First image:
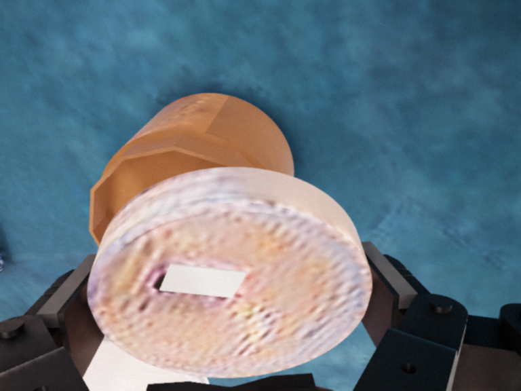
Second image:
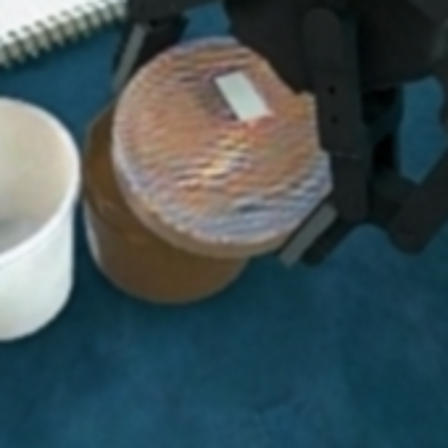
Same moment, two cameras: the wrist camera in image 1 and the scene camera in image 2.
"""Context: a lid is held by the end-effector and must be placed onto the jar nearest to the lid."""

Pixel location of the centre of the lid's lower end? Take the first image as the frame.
[233, 272]
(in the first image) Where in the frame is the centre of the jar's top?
[184, 239]
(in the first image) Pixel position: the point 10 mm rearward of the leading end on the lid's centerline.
[233, 297]
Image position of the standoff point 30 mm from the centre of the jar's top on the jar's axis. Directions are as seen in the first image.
[157, 297]
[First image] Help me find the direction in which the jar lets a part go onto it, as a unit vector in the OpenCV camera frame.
[0.11, -0.51, 0.85]
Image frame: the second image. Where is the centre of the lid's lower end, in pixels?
[225, 149]
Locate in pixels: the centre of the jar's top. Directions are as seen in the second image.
[177, 149]
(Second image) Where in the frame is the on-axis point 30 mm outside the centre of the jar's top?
[179, 100]
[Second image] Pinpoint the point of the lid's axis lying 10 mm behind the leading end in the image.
[228, 137]
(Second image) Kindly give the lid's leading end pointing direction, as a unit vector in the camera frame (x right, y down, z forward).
[-0.16, 0.49, 0.86]
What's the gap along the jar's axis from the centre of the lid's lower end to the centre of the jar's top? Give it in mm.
18.9 mm
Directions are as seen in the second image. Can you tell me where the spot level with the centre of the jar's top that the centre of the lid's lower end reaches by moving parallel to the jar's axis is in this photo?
[221, 178]
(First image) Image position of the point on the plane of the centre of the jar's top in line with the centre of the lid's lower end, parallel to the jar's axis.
[242, 237]
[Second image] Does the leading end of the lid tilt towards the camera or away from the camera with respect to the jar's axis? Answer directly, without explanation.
Away
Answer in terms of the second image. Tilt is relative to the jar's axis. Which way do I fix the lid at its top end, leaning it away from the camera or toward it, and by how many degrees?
Away from the camera, 11.8°
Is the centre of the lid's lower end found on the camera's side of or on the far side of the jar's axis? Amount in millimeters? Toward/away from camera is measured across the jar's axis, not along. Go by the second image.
Camera's side, 12.6 mm
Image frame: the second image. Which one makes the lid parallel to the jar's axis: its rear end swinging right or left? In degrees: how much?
Left, 3.3°
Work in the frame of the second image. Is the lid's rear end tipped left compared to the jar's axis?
No
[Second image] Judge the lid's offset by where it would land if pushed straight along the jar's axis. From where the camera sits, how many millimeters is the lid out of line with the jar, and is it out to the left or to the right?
18.8 mm, to the right
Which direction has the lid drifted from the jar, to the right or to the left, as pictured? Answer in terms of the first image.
It has drifted to the right.
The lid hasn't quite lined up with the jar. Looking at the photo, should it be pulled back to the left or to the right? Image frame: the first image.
It should be pulled back to the left.
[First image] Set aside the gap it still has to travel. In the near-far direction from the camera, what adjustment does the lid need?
Move it farther from the camera.
